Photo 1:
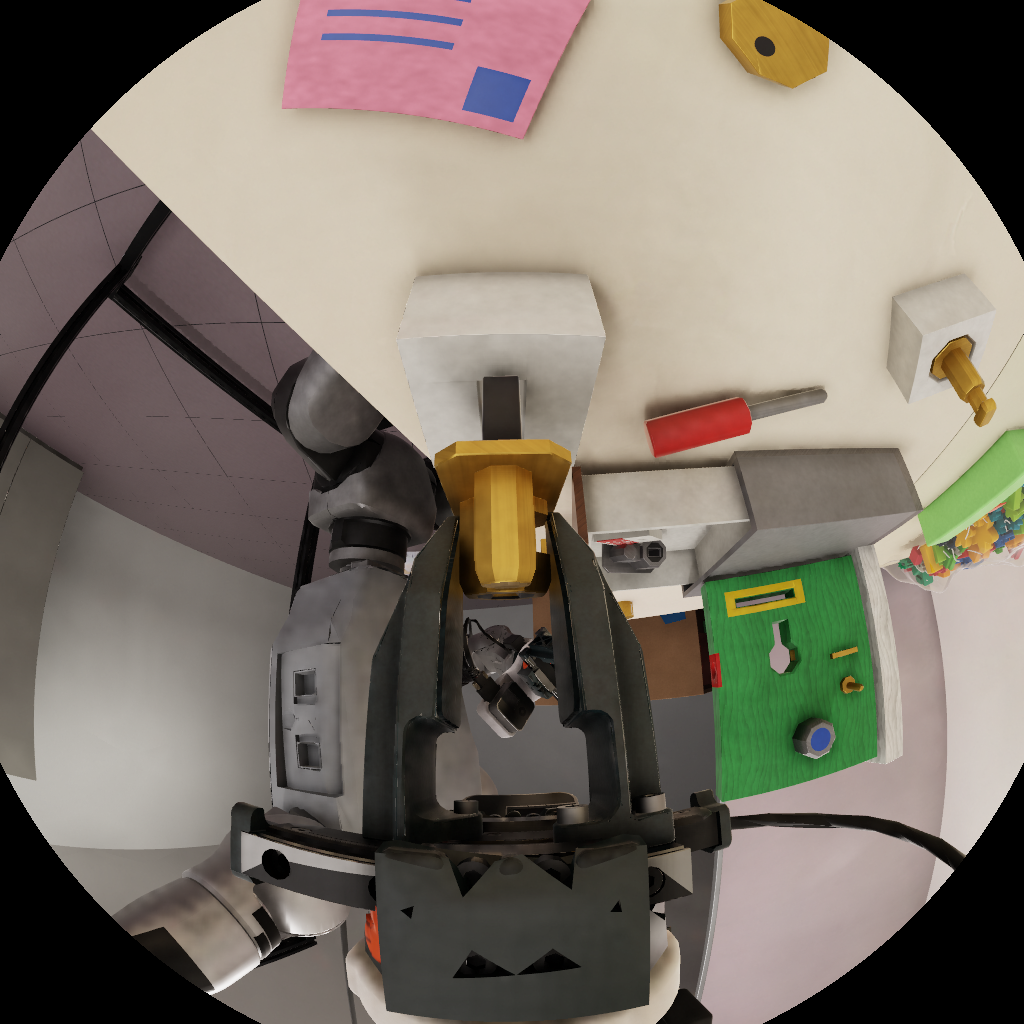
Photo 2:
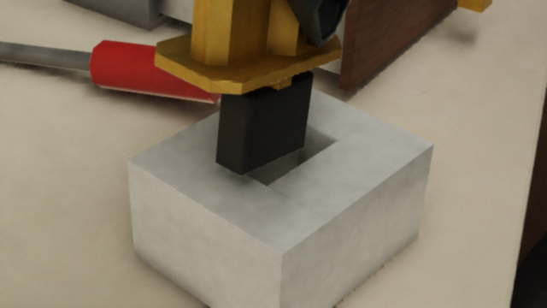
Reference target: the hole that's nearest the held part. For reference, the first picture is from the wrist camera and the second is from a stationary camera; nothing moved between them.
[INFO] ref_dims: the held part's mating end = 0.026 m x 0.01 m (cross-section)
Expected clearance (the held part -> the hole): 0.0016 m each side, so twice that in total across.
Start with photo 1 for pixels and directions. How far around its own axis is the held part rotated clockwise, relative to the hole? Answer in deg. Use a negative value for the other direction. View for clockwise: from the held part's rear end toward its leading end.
1
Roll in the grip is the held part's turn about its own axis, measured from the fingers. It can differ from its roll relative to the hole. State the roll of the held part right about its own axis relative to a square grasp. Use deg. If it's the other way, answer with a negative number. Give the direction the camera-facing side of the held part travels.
1
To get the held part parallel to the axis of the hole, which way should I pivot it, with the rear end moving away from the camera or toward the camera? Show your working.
If it were straight, the held part would be seen about 48° from end-on
It's seen about 55° from end-on
Its rear end leans 55 - 48 = 7° away from the camera, so its leading end points toward the camera
Final answer: Toward
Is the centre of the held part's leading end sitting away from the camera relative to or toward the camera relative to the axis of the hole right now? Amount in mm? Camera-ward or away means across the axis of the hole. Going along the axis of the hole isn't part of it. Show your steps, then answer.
Photo 1: leading end at (501, 400), hole at (502, 413)
Photo 2: leading end at (260, 156), hole at (284, 151)
Let g be the gap along the axis, d the offset away from photo 1's camera, and s the offset to the right in photo 1
s ≈ -0.4 mm
In photo 1 it looks -3.9 mm out along the axis: 0.77 g + 0.64 d = -3.9
In photo 2 it looks -6.3 mm across the axis (right is positive): 0.65 d - 0.76 s = -6.3
Solving: g = 3.4 mm, d = -10.2 mm
Final answer: Toward, 10.2 mm
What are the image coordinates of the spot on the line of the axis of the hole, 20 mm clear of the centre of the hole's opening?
(502, 465)
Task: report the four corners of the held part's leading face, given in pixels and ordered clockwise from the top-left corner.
(482, 374), (519, 373), (516, 422), (486, 423)
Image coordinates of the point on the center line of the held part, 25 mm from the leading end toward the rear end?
(502, 477)
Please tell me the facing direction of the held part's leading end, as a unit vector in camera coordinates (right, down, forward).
[-0.03, -0.95, 0.32]
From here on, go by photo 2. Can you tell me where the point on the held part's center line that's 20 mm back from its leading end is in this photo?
(267, 88)
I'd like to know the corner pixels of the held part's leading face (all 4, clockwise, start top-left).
(212, 163), (278, 135), (305, 149), (240, 179)
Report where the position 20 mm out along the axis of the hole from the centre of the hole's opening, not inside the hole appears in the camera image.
(287, 88)
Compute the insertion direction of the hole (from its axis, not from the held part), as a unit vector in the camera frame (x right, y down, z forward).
[-0.04, 0.82, 0.57]
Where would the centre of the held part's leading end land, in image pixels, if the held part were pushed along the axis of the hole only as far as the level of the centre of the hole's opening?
(260, 166)
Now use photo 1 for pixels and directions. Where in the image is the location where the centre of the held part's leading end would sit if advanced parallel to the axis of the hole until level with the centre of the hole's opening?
(501, 392)
